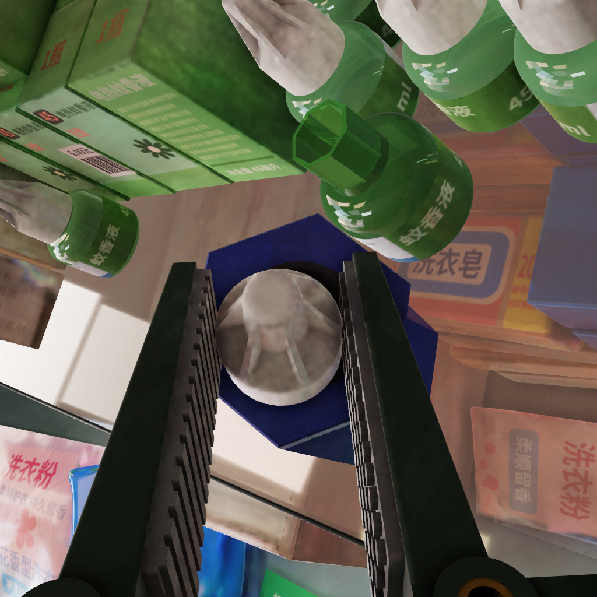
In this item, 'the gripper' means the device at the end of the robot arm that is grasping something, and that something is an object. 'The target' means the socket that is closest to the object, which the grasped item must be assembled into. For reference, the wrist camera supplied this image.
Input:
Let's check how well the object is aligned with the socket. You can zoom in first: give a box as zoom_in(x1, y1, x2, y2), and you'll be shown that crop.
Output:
zoom_in(160, 200, 430, 470)
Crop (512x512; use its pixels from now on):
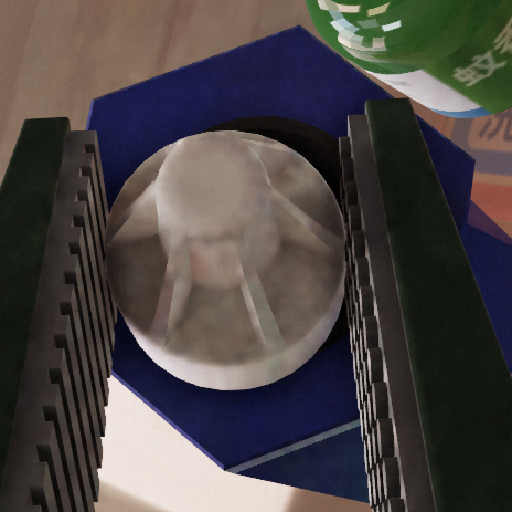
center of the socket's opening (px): (263, 237)
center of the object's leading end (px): (231, 276)
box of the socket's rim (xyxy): [150, 129, 375, 350]
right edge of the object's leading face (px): (345, 276)
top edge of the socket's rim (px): (263, 128)
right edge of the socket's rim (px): (376, 237)
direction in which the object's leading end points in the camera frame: [0.02, 0.28, 0.96]
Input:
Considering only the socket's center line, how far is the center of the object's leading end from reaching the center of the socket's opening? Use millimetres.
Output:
Hard to tell when looking along the axis: roughly 0 to 8 mm. A side view would settle it.
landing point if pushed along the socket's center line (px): (233, 284)
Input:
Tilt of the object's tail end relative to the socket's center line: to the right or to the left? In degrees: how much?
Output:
left, 0.4°
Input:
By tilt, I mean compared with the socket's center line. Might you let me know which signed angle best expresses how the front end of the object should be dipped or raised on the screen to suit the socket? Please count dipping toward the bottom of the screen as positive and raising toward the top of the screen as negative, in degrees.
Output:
-2.8°
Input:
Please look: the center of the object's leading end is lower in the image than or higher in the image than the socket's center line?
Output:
lower
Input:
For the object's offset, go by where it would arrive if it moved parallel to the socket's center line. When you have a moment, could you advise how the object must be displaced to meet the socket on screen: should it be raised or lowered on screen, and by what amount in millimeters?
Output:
Raised, 6 mm
